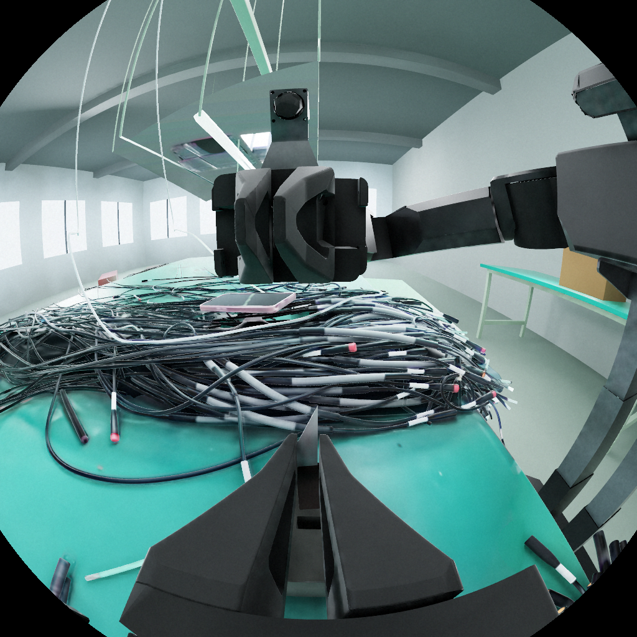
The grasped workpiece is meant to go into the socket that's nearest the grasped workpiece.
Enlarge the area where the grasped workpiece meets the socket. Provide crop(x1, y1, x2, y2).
crop(260, 440, 360, 540)
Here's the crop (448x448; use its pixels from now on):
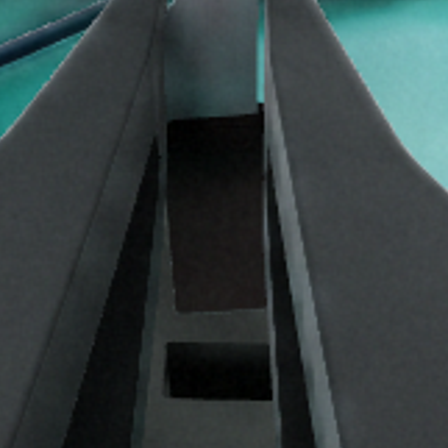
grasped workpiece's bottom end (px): (222,302)
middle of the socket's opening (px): (227,371)
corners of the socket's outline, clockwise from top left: (165,341), (291,343), (292,400), (161,398)
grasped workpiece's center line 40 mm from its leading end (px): (215,64)
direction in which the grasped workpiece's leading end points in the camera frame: [0.00, 0.96, 0.28]
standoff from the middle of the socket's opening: 1.00 cm
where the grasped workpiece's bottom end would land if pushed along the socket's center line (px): (224,342)
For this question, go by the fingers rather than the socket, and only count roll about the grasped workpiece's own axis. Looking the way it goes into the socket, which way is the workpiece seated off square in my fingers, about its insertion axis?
Counterclockwise
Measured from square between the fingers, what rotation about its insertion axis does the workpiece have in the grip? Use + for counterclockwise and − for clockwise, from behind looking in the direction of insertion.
6°
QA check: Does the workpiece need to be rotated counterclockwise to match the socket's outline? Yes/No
No
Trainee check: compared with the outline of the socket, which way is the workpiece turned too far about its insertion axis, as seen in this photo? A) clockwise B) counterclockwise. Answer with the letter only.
B
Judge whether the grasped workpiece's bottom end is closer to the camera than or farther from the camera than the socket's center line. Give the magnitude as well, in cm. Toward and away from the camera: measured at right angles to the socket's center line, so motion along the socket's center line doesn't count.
farther, 0.41 cm
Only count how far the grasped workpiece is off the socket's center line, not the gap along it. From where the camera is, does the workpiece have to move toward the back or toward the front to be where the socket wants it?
front
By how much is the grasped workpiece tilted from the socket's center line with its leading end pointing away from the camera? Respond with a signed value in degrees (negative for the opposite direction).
-3
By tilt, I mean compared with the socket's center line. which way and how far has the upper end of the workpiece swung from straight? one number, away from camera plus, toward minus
+3°
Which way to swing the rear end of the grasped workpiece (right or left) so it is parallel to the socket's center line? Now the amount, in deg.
0°
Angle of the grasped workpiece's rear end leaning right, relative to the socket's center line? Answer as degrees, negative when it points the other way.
0
